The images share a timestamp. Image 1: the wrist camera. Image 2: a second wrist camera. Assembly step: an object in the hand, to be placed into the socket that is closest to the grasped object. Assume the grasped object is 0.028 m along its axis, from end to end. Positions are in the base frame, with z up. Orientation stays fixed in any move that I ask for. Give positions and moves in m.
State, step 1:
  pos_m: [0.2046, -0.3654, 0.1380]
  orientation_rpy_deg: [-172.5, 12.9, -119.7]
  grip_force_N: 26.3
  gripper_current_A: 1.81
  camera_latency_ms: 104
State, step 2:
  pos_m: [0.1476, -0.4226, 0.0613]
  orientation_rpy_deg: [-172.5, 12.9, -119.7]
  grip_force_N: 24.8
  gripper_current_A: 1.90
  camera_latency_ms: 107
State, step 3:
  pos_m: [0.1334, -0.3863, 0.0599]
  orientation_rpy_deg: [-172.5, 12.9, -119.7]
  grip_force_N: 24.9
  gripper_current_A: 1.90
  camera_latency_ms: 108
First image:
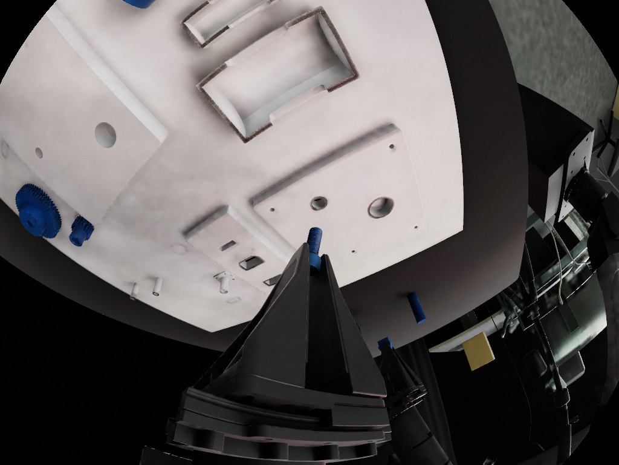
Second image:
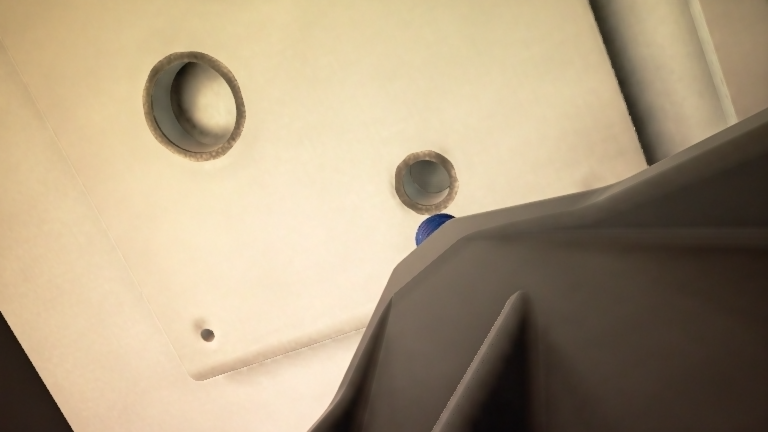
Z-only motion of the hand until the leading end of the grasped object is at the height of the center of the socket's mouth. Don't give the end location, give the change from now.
[0.0000, 0.0000, -0.0264]
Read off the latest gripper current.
1.90 A
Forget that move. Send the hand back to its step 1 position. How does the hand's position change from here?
[0.0712, 0.0209, 0.0781]
